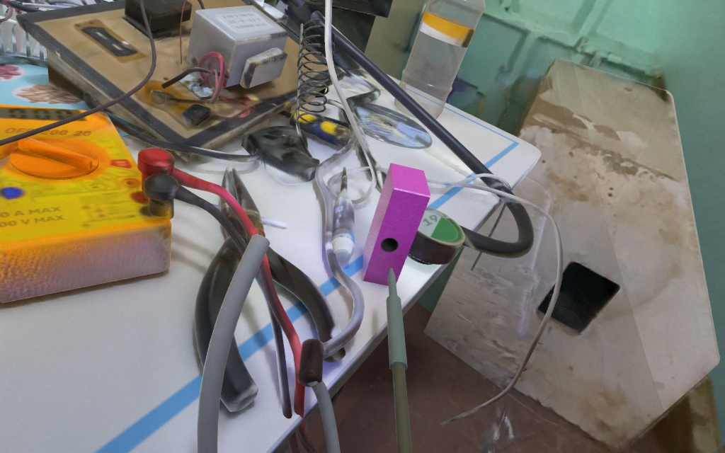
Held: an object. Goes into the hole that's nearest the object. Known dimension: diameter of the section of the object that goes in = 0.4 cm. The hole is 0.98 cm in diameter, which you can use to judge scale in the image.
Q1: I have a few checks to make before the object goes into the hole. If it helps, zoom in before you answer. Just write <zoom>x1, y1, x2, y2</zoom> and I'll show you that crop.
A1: <zoom>330, 220, 430, 320</zoom>
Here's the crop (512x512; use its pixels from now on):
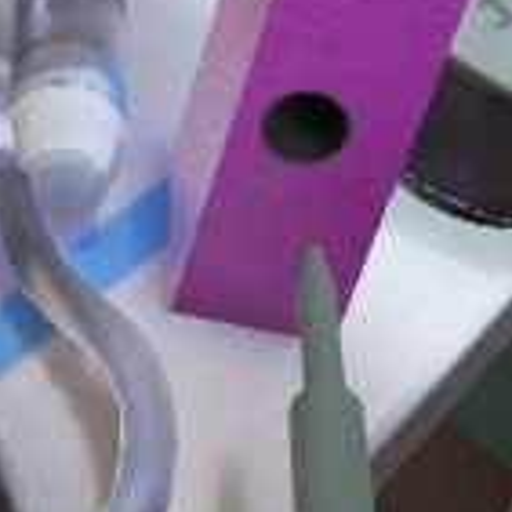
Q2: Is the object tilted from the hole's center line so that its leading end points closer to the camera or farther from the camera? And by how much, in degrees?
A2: 3° farther
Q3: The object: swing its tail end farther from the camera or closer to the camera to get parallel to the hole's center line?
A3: farther
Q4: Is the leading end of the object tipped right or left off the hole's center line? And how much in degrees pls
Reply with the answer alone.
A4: 0°
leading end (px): (313, 248)
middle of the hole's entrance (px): (305, 128)
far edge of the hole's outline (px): (308, 161)
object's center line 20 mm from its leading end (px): (322, 366)
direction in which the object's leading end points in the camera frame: [0.02, -0.50, 0.87]
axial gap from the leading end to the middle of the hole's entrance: 22.2 mm
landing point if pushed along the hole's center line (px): (303, 128)
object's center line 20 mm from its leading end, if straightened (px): (324, 374)
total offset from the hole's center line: 0.3 mm
